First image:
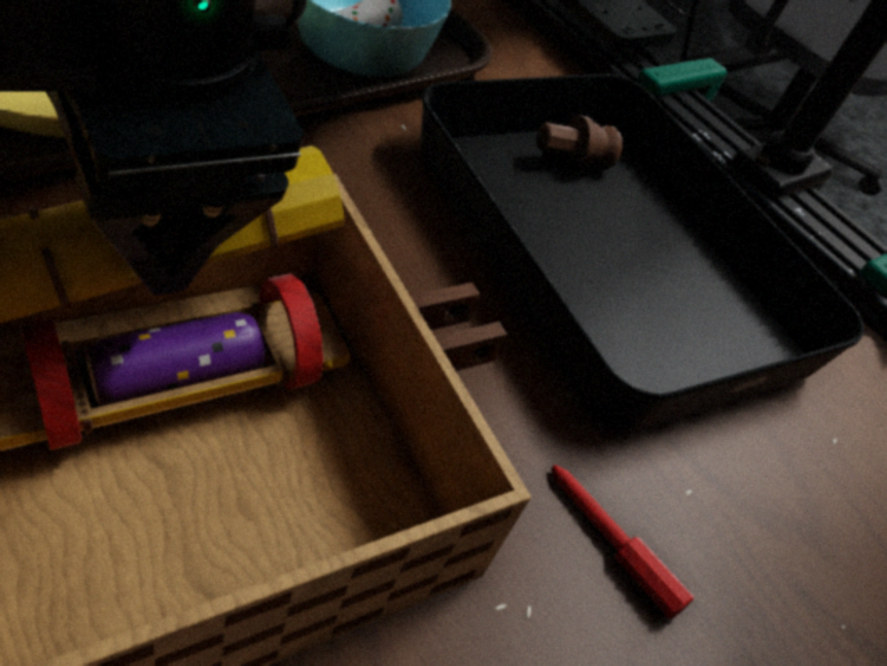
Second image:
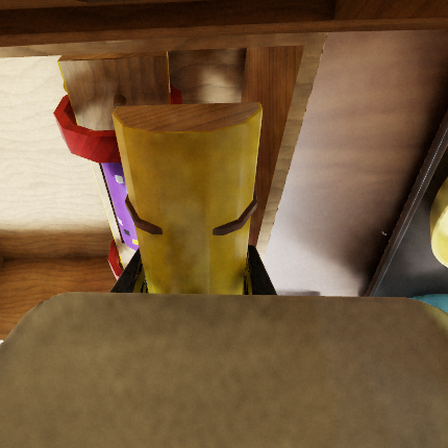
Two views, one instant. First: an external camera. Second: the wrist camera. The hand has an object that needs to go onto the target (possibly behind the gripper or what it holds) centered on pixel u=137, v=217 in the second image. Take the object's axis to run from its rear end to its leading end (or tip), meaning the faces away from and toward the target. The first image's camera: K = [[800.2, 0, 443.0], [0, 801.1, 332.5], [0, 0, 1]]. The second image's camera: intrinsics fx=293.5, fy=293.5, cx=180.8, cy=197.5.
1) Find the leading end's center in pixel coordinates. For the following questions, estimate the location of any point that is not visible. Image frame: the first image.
(159, 237)
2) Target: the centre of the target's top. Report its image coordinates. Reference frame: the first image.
(177, 336)
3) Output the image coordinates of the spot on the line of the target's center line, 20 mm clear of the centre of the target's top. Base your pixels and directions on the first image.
(176, 305)
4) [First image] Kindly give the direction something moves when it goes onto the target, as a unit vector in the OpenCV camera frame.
[-0.23, 0.65, 0.72]
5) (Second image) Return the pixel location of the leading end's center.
(194, 271)
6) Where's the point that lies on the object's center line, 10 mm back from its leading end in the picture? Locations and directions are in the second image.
(193, 290)
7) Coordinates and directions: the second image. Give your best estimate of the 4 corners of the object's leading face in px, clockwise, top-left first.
(111, 106), (265, 101), (236, 355), (160, 351)
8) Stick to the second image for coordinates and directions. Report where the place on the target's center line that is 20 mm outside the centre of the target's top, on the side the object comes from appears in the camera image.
(133, 249)
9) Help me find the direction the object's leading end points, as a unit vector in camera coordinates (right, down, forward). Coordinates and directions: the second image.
[0.08, -0.60, 0.80]
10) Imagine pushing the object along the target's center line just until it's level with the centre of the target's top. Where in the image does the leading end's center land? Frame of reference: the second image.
(191, 216)
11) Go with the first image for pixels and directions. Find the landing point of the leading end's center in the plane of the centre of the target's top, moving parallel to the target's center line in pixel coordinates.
(161, 289)
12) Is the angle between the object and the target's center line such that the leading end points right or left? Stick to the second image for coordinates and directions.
right
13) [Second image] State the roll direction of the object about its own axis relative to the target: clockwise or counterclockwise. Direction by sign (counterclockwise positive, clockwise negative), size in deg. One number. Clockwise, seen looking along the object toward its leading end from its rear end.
1
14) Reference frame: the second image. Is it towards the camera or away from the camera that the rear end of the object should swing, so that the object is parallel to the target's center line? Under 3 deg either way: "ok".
away
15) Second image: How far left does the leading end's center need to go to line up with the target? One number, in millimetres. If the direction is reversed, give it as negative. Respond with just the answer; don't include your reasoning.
28.4
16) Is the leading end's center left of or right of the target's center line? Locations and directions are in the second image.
right
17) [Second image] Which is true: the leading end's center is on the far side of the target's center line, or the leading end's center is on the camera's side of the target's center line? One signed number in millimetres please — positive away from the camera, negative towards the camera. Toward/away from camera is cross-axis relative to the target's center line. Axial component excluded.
-2.2
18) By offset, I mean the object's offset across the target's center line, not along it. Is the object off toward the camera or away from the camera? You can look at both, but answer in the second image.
toward the camera
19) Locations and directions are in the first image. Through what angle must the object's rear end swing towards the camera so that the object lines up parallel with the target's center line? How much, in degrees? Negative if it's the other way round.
-7
